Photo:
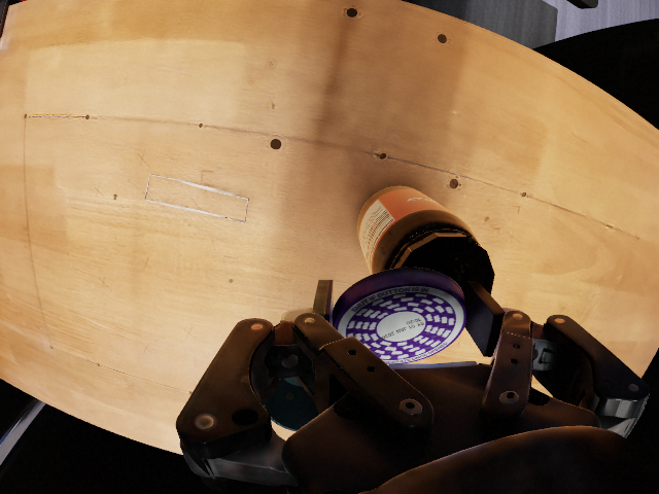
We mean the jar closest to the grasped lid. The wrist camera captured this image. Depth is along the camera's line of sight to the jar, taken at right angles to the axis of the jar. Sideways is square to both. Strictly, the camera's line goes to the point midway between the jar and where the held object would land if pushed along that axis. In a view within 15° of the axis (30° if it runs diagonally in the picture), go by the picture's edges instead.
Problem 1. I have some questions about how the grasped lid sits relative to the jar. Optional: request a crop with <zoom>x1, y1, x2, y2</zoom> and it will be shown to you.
<zoom>180, 150, 520, 490</zoom>
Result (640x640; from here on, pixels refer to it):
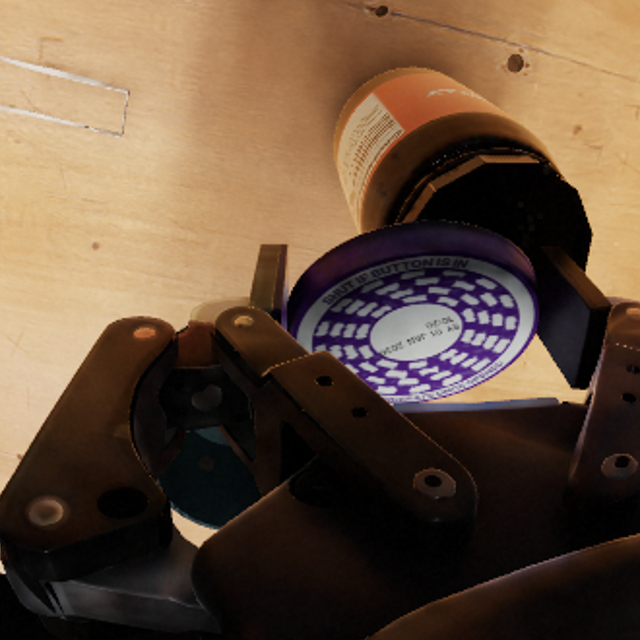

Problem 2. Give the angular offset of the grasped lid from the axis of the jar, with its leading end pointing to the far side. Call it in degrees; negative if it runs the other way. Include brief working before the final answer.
Leading end at (413, 312)
10 mm back along its center line: (417, 342)
If it were straight, that would be at (421, 332)
The difference has a component of 8.7 px to the far side
At about 3.2 px/mm, that's 8.7 / 3.2 = 2.7 mm
Its back end leans asin(2.7 / 10) = 16° that way, so its leading end points to the near side
=> -16

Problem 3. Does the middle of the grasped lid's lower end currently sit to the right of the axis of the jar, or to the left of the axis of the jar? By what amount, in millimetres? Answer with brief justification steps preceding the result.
Leading end at (413, 312), jar at (499, 261)
Gap along the axis ≈ 12.6 mm
Pushed straight on, it lands at (403, 289)
Its miss has a component of 97.2 px left
Scale that way ≈ 3.53 px/mm
Offset = 97.2 / 3.53 = 27.5 mm
=> 27.5 mm left

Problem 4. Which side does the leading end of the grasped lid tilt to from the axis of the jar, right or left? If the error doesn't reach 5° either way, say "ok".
Right

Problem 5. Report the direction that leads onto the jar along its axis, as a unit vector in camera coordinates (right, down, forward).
[-0.02, -0.32, 0.95]

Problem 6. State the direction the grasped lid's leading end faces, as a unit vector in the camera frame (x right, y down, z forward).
[0.02, -0.63, 0.78]

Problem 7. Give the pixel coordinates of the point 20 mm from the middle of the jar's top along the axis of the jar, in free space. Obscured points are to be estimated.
(523, 294)
